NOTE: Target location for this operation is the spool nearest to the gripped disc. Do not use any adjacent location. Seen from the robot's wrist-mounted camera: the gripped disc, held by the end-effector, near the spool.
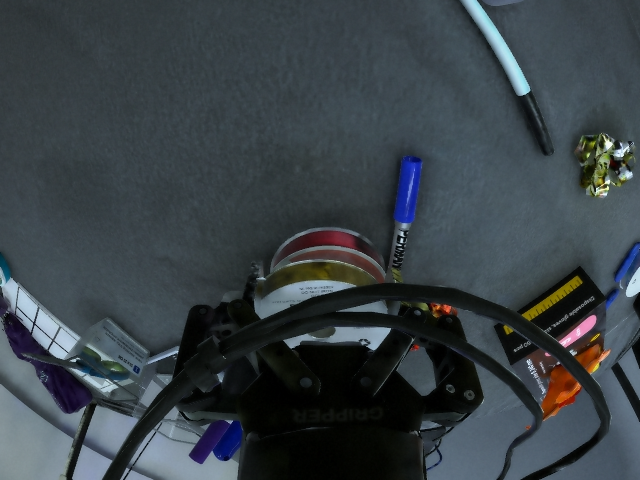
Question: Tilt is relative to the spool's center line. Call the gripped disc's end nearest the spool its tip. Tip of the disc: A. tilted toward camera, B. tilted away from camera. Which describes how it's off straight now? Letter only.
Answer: A

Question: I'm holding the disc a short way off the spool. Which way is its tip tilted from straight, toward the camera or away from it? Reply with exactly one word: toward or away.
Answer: toward

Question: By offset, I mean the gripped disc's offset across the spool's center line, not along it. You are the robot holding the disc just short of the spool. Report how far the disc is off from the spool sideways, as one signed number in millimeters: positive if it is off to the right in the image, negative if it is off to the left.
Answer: -5.5 mm

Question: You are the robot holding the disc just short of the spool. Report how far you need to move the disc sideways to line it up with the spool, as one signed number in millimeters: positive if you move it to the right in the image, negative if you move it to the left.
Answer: +5.5 mm

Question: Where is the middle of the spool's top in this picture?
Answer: x=327, y=297

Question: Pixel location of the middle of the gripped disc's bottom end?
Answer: x=320, y=308

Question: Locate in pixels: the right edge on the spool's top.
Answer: x=389, y=298

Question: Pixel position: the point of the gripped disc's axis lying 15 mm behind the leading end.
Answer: x=319, y=324

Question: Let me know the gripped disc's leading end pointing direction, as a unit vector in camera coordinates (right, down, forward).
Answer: [0.01, -0.59, 0.80]

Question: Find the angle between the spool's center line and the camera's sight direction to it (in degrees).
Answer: 46

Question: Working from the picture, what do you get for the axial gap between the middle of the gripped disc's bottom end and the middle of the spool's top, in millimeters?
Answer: 13.2

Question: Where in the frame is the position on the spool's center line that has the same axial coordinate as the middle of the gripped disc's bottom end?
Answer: x=327, y=310

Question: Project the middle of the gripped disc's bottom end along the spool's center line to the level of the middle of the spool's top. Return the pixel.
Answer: x=320, y=296

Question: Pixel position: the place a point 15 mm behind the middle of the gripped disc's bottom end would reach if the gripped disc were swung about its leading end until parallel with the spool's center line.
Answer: x=319, y=324
